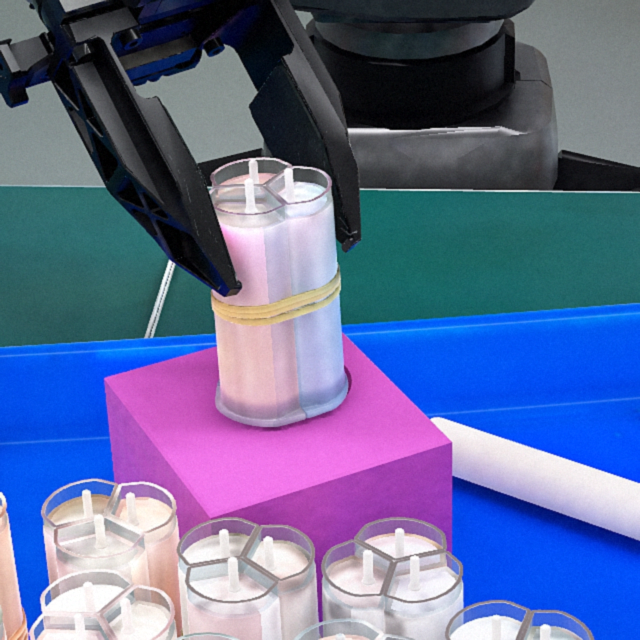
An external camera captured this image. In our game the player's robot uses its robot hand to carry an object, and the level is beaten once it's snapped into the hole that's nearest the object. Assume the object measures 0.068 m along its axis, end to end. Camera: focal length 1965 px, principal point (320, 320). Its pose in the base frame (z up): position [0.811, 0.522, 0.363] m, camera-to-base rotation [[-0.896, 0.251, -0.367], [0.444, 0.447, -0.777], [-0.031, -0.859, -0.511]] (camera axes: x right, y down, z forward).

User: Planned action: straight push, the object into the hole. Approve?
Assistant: No. Shift the object 1 mm to the right and 5 mm away from the viewer. Then push it straight in.

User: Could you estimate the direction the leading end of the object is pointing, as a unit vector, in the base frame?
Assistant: [-0.01, 0.02, -1.00]

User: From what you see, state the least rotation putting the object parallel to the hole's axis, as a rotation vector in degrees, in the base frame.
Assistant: [-1, -1, 0]

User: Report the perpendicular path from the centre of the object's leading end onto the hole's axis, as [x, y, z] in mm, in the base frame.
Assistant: [-2.8, -4.2, 0.0]
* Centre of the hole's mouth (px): (282, 382)
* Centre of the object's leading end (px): (279, 390)
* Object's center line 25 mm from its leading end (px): (273, 312)
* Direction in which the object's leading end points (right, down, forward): [0.05, 0.86, 0.50]

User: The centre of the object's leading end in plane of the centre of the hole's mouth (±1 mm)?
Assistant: Yes
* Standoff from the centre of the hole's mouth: 1 mm
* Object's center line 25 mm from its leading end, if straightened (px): (275, 313)
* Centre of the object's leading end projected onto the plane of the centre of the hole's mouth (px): (279, 392)
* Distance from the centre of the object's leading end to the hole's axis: 5 mm
